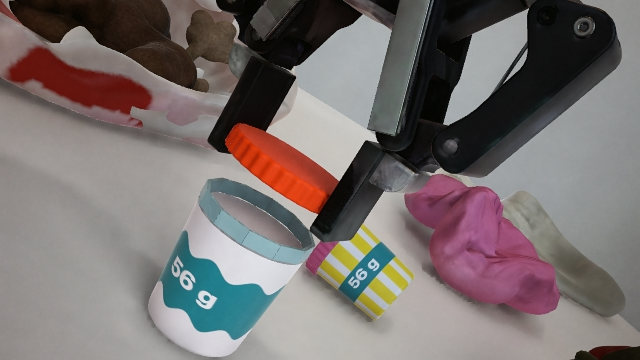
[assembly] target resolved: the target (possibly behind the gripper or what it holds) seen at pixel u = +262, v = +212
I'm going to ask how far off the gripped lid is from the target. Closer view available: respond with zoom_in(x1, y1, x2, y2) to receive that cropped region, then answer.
zoom_in(120, 80, 350, 310)
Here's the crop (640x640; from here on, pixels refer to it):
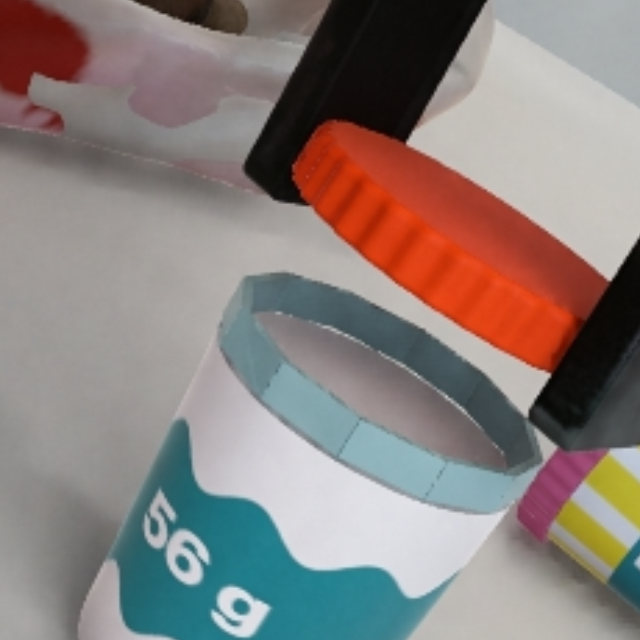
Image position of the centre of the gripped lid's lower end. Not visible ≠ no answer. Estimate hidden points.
(460, 276)
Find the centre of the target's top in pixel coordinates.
(395, 369)
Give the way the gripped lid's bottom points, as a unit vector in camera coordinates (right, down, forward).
[-0.55, 0.82, 0.17]
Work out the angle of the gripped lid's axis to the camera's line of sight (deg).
79°
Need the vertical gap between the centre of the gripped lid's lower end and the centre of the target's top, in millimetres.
14 mm
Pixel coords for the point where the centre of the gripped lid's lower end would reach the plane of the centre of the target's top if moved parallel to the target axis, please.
(405, 364)
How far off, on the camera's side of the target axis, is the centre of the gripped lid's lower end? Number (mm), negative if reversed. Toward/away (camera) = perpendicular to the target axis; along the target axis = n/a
-4
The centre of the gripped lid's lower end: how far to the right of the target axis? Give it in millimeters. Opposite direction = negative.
1
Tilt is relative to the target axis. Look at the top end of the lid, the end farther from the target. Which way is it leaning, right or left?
Right
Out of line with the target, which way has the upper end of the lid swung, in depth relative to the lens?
Away from the lens
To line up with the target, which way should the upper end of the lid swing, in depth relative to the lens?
Toward the lens
